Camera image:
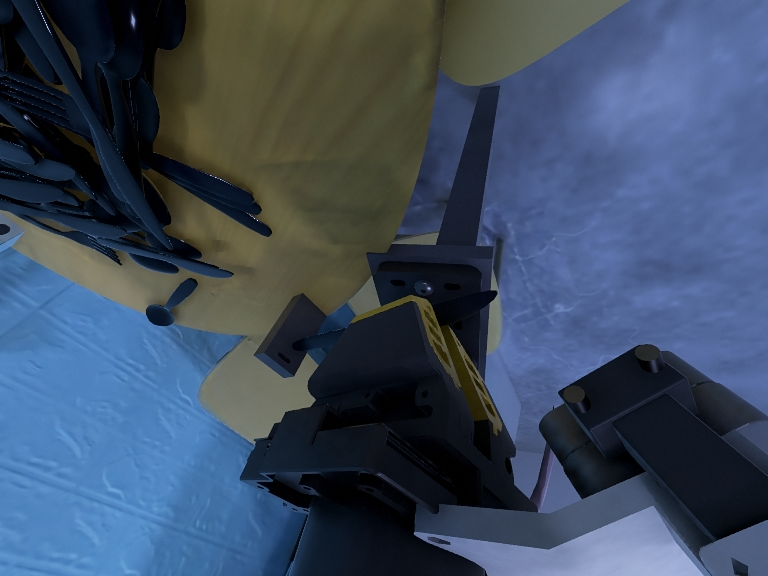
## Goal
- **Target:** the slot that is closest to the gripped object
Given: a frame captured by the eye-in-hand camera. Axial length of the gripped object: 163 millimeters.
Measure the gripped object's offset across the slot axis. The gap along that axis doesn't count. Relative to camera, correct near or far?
Near
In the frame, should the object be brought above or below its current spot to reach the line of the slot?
Below
